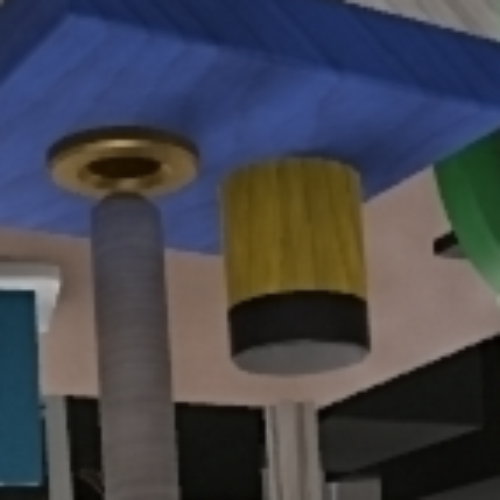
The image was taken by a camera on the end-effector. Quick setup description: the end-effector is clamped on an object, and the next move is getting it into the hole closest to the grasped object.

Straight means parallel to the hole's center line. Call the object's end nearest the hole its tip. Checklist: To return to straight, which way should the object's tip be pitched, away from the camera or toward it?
The tip should be pitched 6.7° toward the camera.

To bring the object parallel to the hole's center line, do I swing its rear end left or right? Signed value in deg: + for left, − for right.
-0.5

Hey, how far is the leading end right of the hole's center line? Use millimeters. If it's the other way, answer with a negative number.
0

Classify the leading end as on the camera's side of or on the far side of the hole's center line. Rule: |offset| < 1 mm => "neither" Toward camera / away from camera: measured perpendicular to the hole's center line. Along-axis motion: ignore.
camera's side

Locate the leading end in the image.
[124, 199]

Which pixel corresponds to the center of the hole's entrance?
[124, 173]

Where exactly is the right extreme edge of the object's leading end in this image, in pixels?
[158, 198]

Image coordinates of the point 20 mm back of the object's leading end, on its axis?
[135, 376]

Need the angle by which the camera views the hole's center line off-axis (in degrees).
70.1

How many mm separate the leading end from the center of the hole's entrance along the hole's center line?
4 mm

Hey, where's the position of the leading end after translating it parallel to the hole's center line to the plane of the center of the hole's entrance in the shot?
[122, 165]

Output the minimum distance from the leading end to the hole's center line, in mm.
2
